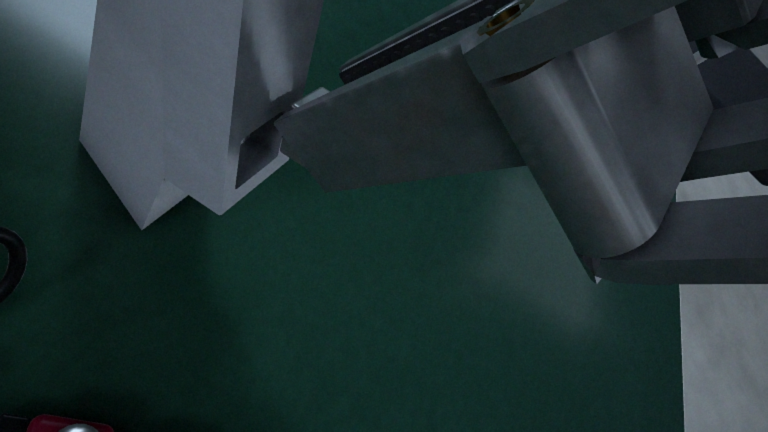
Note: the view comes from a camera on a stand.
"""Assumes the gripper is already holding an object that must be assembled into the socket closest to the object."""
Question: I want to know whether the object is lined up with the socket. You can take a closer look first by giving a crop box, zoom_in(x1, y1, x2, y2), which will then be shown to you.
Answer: zoom_in(170, 0, 450, 280)
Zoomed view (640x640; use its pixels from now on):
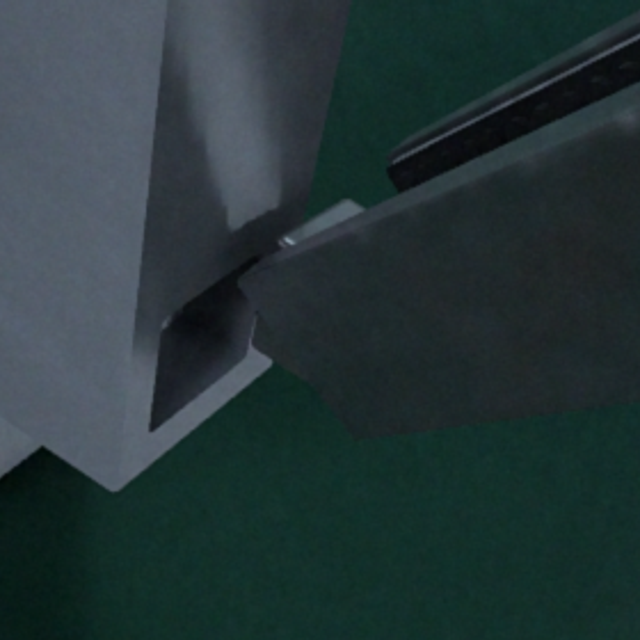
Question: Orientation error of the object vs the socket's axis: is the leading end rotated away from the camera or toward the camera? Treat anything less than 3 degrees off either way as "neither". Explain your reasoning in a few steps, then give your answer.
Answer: Leading end at (300, 267)
10 mm back along its center line: (370, 311)
If it were straight, that would be at (370, 311)
The difference has a component of 0.6 px toward the camera
At about 2.64 px/mm, that's 0.6 / 2.64 = 0.2 mm
Its back end leans asin(0.2 / 10) = 1° that way, so its leading end points away from the camera
Answer: neither
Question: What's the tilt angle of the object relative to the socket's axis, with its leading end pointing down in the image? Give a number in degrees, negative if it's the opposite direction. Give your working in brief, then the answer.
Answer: Leading end at (300, 267)
10 mm back along its center line: (370, 311)
If it were straight, that would be at (370, 311)
The difference has a component of 0.1 px up in the image
At about 8.65 px/mm, that's 0.1 / 8.65 = 0.0 mm
Its back end leans asin(0.0 / 10) = 0° that way
Answer: 0
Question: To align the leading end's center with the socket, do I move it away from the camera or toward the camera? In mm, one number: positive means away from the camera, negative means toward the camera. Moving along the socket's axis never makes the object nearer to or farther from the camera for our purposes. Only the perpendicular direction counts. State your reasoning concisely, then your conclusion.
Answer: Leading end at (300, 267), socket at (208, 340)
Gap along the axis ≈ 4.0 mm
Pushed straight in, it lands at (273, 250)
Its miss has a component of 7.4 px away from the camera
Scale that way ≈ 3.41 px/mm
Offset = 7.4 / 3.41 = 2.2 mm
Answer: -2.2
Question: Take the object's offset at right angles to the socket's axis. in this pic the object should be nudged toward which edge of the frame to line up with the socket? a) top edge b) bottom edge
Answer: b
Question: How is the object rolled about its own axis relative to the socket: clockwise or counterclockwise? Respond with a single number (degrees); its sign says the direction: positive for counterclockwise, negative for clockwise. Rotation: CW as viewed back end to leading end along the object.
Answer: -5
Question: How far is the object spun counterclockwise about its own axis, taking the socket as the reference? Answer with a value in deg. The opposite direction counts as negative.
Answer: -5
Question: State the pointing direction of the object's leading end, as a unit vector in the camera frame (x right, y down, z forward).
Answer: [-0.83, -0.53, 0.16]
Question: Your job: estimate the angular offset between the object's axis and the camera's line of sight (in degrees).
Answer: 68
